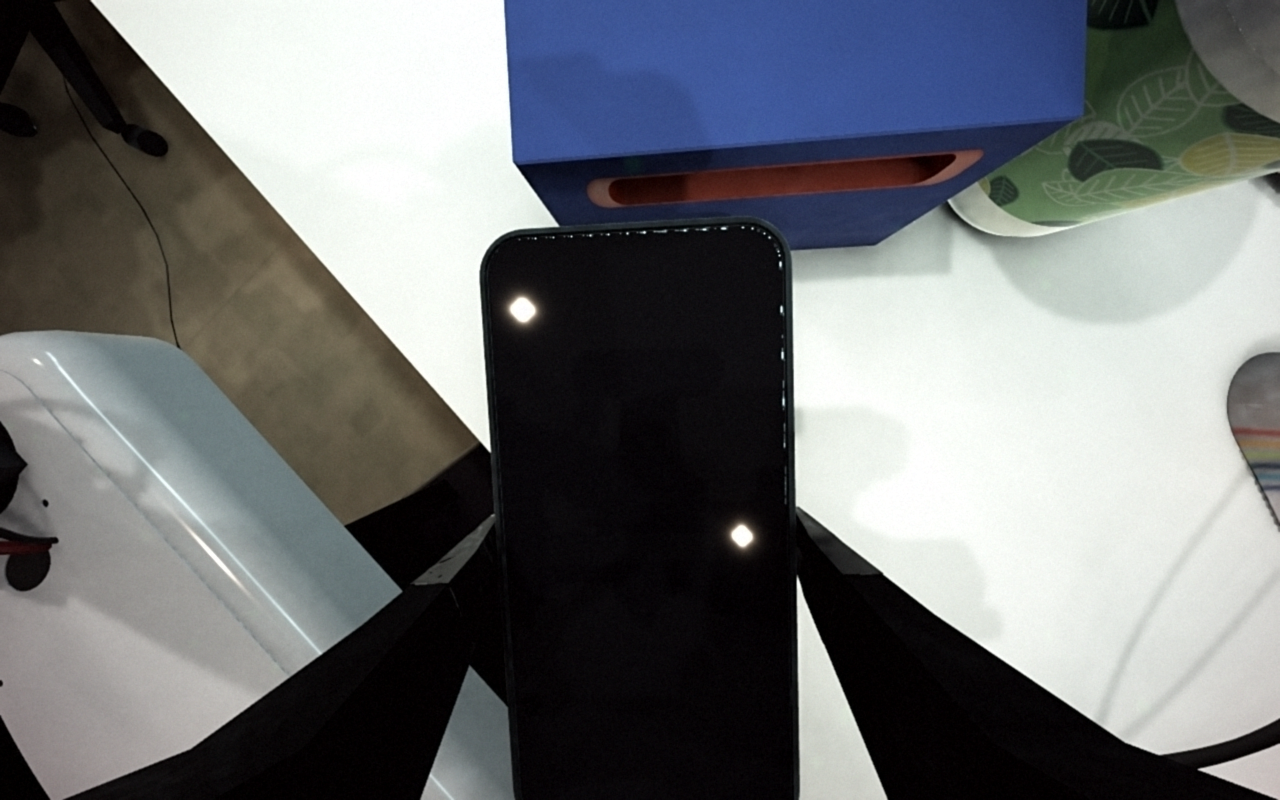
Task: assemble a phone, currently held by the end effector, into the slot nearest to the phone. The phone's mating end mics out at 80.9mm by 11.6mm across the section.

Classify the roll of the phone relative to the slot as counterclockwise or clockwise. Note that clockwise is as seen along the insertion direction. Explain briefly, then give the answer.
Across its leading end, its midline runs from [505, 233] to [760, 218]
Matched to the slot, that would run from [507, 234] to [761, 216]
So it's rolled about 2° clockwise
Answer: Clockwise

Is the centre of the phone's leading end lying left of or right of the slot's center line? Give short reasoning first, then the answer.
Leading end at [631, 226], slot at [771, 182]
Gap along the axis ≈ 8.9 mm
Pushed straight in, it lands at [630, 190]
Its miss has a component of 141.8 px left
Scale that way ≈ 3.96 px/mm
Offset = 141.8 / 3.96 = 35.8 mm
Answer: Left

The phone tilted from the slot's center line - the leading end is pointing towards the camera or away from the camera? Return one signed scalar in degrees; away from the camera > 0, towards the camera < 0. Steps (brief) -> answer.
If it were straight, the phone would be seen about 69° from end-on
It's seen about 69° from end-on
Its rear end leans 69 - 69 = 0°
Answer: 0
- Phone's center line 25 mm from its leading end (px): [635, 322]
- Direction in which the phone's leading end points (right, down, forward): [-0.04, -1.00, -0.06]
